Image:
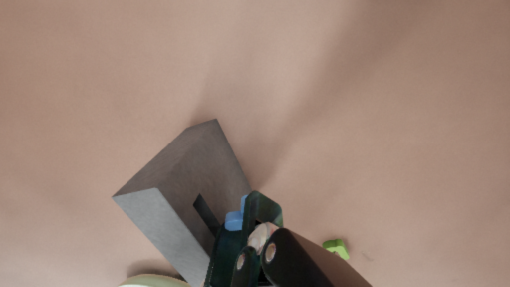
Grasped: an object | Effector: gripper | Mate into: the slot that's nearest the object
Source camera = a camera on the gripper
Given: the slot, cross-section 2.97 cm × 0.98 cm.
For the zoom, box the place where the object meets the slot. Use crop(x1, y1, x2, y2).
crop(170, 150, 290, 270)
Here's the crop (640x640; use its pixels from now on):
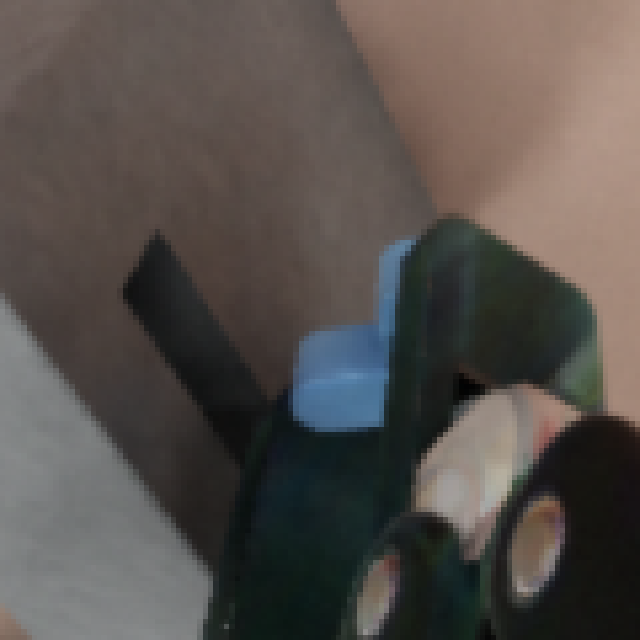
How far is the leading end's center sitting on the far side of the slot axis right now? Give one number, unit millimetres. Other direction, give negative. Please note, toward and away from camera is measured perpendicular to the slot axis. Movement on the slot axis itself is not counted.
+5
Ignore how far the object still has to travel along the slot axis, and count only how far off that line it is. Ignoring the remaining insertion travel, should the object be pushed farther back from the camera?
No.
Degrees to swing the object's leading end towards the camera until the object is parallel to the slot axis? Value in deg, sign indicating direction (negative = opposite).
-16
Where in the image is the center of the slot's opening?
[201, 353]
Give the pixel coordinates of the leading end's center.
[295, 384]
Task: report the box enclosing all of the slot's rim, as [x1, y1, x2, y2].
[119, 227, 271, 474]
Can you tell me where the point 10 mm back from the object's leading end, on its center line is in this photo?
[381, 371]
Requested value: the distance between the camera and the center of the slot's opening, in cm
13.3 cm
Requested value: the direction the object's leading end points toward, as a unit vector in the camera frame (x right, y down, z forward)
[-0.98, 0.17, 0.06]
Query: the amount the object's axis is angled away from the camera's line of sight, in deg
76
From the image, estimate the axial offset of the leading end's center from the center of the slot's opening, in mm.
9
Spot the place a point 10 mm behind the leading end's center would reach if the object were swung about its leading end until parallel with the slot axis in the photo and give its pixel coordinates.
[373, 374]
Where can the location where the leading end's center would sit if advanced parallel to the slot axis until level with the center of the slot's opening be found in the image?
[228, 392]
